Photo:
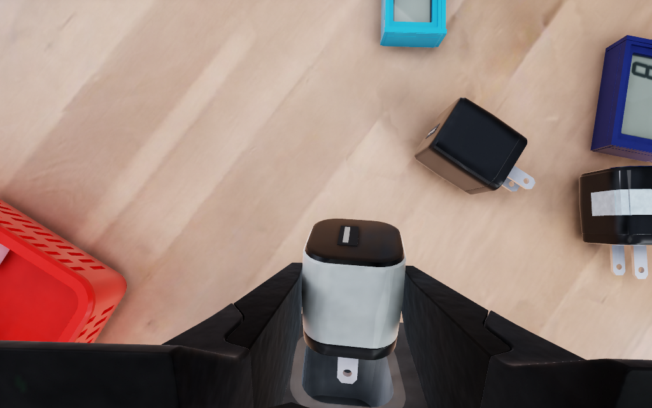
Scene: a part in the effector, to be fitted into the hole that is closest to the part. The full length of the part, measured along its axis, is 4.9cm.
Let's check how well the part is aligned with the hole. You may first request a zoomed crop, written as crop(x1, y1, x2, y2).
crop(210, 88, 530, 408)
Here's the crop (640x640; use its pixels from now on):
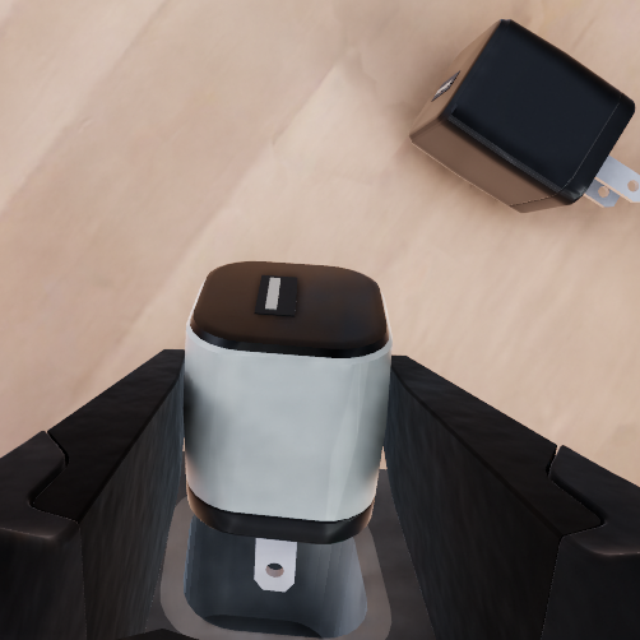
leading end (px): (276, 556)
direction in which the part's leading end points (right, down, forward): [-0.02, 0.94, 0.34]
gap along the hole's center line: 7.1 mm
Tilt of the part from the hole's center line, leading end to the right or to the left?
right
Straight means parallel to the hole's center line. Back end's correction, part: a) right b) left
a
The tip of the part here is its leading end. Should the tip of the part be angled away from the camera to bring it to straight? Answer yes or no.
no
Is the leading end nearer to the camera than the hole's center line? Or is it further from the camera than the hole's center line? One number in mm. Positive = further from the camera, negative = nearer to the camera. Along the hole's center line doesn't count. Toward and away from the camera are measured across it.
-7.4
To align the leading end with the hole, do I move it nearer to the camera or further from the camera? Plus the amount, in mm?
further, 7.4 mm
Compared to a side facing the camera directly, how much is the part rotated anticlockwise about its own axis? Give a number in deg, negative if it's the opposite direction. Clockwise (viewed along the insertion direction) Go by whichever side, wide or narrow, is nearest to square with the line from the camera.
-1
